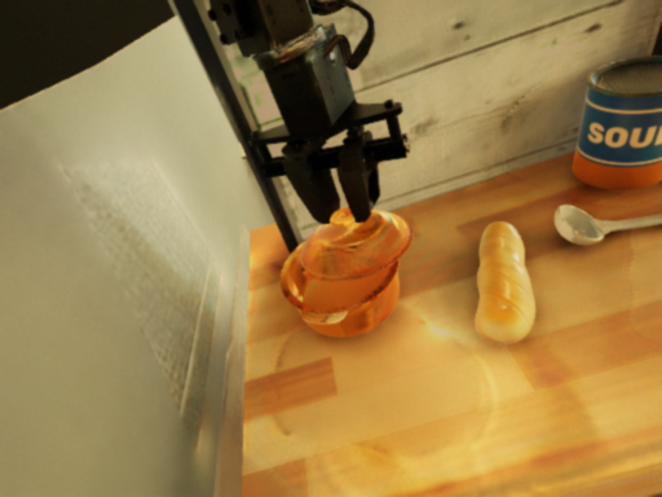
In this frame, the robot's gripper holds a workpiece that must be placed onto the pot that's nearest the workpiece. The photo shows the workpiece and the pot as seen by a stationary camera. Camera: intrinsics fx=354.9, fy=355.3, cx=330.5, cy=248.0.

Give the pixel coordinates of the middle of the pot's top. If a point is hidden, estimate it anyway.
(337, 264)

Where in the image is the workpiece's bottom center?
(353, 243)

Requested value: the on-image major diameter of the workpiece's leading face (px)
120 px

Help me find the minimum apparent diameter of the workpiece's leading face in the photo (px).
63 px

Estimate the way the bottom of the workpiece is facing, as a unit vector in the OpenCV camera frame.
[0.30, 0.81, 0.51]

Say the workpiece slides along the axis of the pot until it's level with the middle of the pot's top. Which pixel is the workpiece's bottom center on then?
(357, 257)

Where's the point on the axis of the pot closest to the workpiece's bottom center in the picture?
(333, 251)

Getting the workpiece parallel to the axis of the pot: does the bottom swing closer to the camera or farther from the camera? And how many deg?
farther, 8.6°

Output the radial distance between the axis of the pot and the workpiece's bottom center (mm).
15.6 mm
